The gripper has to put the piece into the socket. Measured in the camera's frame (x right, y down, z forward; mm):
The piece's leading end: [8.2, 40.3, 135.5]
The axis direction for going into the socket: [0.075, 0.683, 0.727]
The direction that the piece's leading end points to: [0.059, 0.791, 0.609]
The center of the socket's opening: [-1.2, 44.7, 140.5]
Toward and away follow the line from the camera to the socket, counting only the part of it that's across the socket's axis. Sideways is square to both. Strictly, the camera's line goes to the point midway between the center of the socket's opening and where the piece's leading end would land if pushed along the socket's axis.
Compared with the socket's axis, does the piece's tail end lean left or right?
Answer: right

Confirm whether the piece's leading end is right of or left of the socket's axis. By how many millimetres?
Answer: right, 9.7 mm

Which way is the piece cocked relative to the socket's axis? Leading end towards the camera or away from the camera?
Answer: towards

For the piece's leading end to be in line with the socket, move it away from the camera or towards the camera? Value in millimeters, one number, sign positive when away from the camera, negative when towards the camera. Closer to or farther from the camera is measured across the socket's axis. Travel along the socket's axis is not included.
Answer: 1.2
